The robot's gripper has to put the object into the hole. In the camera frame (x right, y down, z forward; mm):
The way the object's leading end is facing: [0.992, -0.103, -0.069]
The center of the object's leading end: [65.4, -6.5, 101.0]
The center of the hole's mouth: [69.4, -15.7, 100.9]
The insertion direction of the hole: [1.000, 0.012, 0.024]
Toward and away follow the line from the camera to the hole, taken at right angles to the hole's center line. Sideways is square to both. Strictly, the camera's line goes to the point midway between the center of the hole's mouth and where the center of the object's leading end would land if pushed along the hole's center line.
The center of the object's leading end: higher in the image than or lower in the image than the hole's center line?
Lower

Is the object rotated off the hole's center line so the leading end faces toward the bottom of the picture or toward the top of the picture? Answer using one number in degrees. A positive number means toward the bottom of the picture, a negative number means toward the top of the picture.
-7

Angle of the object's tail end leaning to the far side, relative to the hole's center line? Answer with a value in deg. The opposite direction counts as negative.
5
